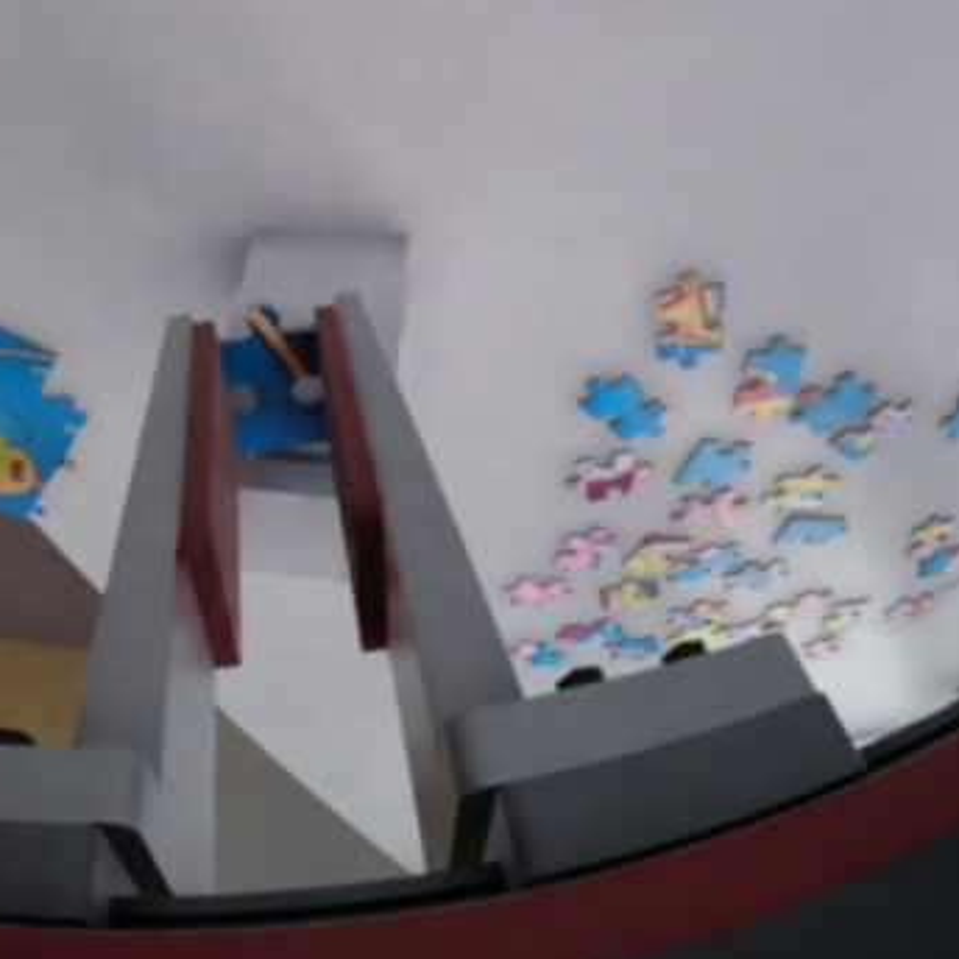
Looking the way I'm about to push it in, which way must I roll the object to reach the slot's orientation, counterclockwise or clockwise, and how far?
Clockwise, 15°.
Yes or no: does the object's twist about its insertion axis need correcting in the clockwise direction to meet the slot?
Yes
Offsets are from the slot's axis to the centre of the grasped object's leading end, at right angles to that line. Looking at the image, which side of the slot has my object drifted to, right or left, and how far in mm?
Left, 2.3 mm
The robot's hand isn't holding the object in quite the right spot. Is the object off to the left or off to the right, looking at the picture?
It's off to the left.
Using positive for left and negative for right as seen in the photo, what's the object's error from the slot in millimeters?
+2.3 mm
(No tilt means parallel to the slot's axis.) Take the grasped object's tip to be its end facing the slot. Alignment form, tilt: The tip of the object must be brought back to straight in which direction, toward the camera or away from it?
The tip must be brought back 14° away from the camera.
